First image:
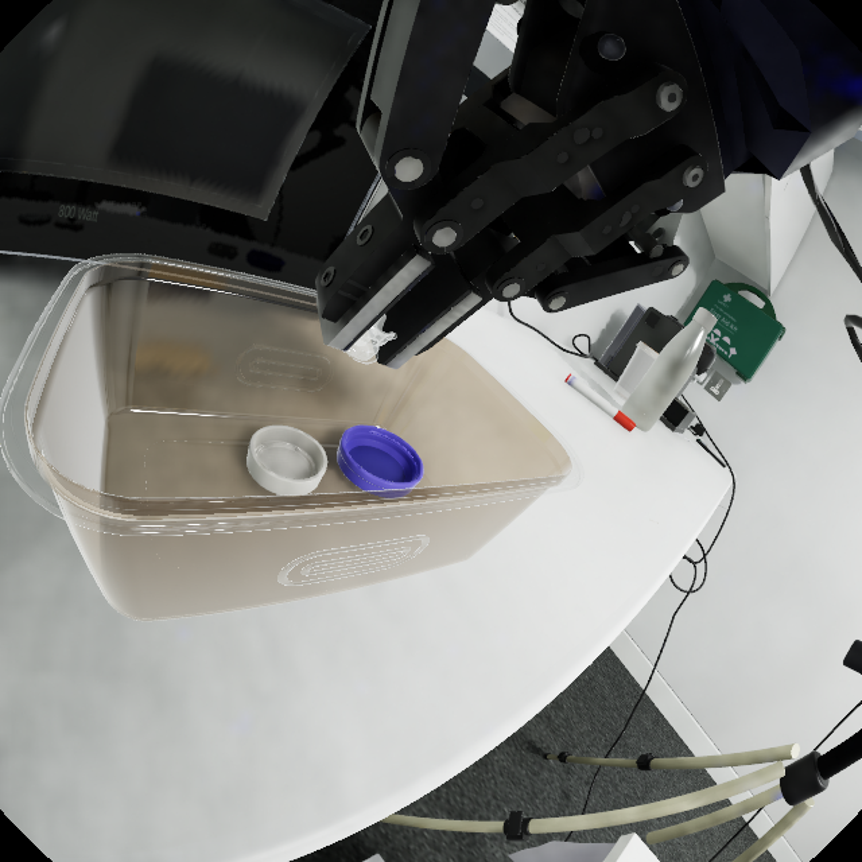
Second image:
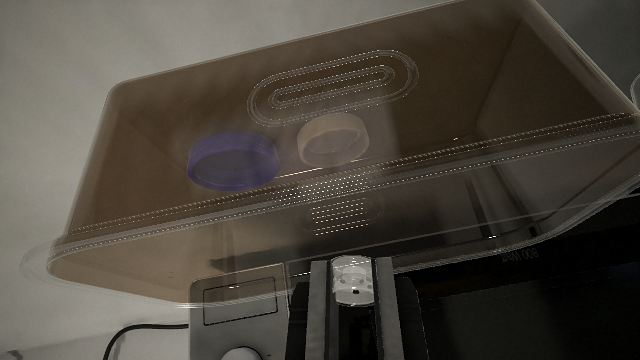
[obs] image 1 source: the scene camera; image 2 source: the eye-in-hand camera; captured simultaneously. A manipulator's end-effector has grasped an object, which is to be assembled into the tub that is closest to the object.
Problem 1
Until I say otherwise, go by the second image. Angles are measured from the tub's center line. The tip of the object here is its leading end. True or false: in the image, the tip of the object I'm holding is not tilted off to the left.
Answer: True
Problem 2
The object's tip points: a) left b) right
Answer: b
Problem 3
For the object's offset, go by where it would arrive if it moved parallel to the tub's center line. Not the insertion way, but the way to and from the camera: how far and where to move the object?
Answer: 5 mm closer to the camera
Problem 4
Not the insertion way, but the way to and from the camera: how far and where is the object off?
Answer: 5 mm too far from the camera
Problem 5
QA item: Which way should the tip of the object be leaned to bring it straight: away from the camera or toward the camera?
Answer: The tip should be leaned 13° toward the camera.
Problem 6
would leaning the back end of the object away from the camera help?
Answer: yes
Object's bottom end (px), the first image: [350, 342]
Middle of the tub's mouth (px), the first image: [350, 358]
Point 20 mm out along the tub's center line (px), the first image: [379, 299]
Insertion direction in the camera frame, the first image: [-0.47, 0.76, 0.44]
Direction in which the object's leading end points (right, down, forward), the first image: [-0.70, 0.58, 0.41]
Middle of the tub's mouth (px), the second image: [352, 253]
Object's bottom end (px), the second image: [354, 264]
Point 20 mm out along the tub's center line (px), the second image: [364, 313]
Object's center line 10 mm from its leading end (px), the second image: [353, 292]
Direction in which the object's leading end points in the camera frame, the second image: [0.08, -0.80, 0.60]
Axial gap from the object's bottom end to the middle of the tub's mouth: 3 mm
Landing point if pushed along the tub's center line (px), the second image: [352, 256]
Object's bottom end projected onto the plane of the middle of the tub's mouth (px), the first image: [346, 350]
